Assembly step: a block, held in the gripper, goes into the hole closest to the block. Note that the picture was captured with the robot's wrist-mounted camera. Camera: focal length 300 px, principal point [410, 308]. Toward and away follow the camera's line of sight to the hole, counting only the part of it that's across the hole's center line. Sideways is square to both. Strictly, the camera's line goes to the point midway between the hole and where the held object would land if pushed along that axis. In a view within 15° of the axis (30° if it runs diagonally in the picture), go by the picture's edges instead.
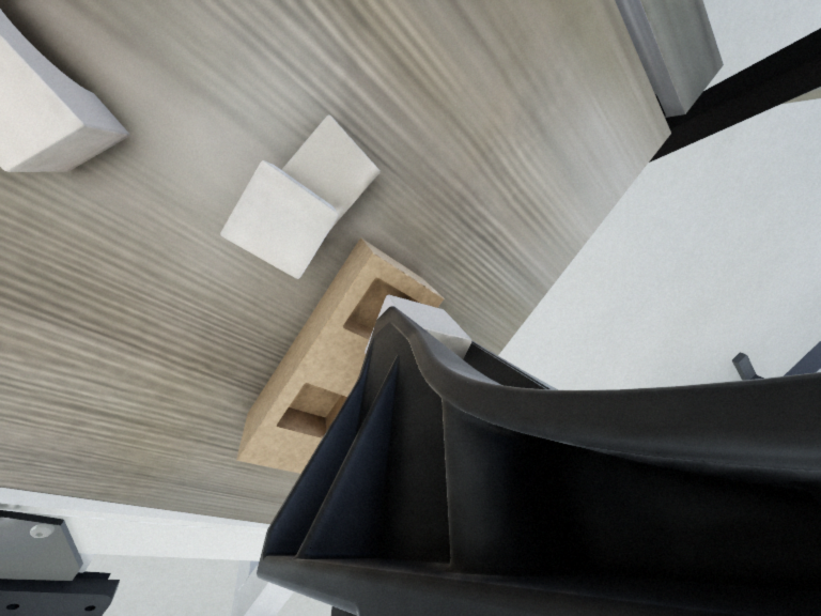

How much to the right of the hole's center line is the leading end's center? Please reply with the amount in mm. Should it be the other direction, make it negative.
+5.0

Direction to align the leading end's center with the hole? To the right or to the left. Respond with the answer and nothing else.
Left

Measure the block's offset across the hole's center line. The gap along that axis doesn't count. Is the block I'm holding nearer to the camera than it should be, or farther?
It's farther than it should be.

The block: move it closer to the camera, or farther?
Closer

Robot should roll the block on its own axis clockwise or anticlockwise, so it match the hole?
clockwise
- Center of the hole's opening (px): [383, 315]
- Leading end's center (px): [405, 331]
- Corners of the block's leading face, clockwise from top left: [386, 293], [445, 309], [420, 363], [364, 352]
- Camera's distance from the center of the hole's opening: 15.1 cm
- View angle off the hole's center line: 28°
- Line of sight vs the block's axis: 32°
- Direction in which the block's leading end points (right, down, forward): [-0.28, -0.39, 0.87]
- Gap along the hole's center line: 17.9 mm
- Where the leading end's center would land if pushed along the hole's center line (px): [394, 314]
